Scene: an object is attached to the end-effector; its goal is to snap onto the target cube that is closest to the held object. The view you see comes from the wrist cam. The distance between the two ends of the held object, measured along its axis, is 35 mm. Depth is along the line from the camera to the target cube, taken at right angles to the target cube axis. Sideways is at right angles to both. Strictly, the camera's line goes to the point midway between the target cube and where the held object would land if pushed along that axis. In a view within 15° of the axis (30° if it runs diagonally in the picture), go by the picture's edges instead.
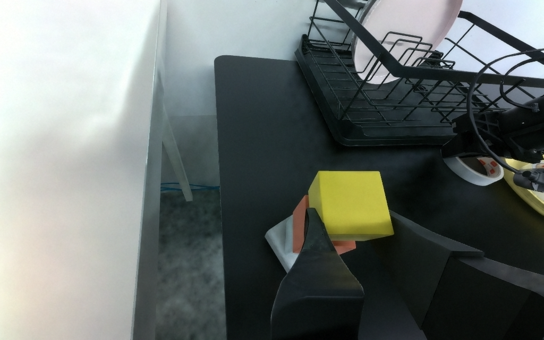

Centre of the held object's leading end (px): [334, 214]
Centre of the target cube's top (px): [329, 219]
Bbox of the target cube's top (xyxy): [304, 194, 357, 248]
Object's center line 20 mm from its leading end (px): [344, 207]
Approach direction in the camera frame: [-0.17, 0.55, 0.82]
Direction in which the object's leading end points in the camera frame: [0.02, 0.42, 0.91]
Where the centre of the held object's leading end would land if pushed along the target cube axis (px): [330, 217]

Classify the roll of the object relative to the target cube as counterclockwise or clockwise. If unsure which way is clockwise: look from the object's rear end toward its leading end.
Counterclockwise

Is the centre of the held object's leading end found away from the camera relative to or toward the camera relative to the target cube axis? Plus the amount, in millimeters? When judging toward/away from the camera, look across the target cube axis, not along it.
2 mm away

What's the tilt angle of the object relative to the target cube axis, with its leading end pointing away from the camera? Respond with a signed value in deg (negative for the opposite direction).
14
